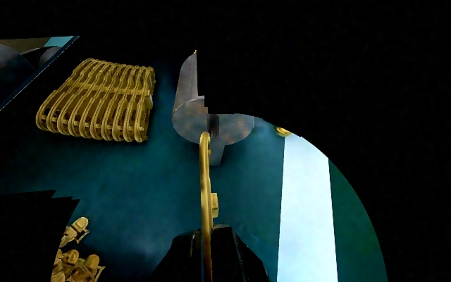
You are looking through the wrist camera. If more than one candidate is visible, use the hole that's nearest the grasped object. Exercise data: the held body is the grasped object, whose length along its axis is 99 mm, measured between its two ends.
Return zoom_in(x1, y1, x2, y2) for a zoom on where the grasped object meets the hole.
zoom_in(130, 60, 320, 250)
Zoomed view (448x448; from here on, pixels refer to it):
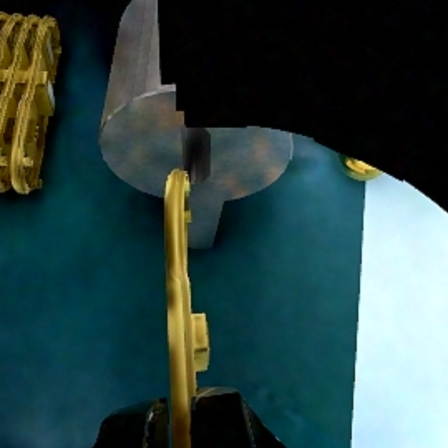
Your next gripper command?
Swing the grasped object's back end 6.1 degrees to the left, pivoting on its leading end. Move the grasped object 5 mm to the right and 8 mm further from the camera. Then push it straight in.
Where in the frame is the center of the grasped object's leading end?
(178, 180)
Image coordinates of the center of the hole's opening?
(196, 156)
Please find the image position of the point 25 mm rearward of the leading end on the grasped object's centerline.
(182, 261)
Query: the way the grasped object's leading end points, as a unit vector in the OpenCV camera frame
[-0.10, -0.85, 0.52]
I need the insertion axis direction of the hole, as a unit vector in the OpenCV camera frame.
[0.01, -0.85, 0.52]
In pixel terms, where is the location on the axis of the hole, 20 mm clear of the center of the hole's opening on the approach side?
(193, 210)
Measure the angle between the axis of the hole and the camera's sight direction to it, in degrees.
54.6 degrees
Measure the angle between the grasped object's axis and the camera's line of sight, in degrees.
57.3 degrees
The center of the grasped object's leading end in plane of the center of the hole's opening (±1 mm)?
no
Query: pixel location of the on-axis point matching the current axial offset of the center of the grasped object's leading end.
(194, 196)
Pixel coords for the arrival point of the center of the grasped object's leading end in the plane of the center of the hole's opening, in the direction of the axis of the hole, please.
(181, 139)
